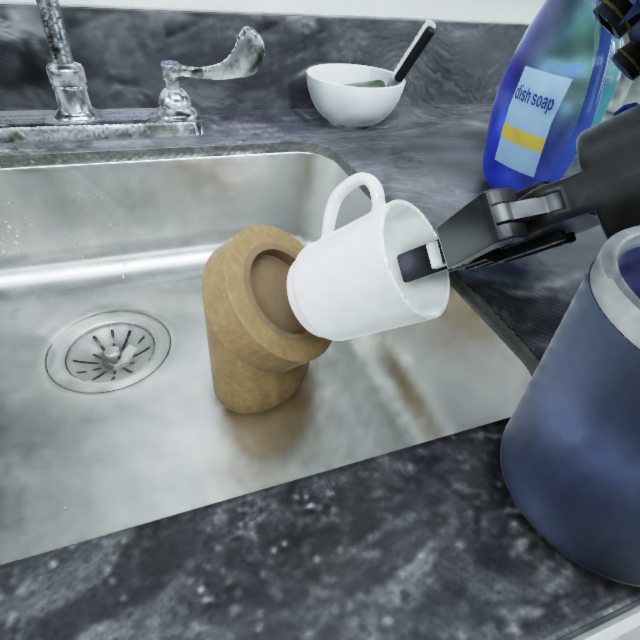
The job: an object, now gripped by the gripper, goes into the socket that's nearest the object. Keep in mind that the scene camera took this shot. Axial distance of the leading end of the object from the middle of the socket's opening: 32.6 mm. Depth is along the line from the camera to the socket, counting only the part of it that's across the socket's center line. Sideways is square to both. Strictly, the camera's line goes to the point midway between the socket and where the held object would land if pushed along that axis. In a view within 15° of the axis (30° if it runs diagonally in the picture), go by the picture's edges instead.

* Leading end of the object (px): [317, 296]
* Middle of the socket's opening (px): [286, 290]
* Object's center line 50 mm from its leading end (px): [369, 276]
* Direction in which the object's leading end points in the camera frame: [-0.72, 0.24, 0.65]
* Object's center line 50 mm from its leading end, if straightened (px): [367, 269]
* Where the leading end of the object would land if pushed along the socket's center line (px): [288, 311]
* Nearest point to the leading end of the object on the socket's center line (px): [314, 275]
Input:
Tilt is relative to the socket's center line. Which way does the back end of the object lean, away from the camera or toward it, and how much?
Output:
Toward the camera, 3 degrees.
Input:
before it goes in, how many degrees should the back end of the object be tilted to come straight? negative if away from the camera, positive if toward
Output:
-3°
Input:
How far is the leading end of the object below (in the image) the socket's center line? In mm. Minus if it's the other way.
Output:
15
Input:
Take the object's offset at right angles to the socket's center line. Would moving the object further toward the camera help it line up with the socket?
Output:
No
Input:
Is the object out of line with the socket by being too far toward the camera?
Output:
Yes
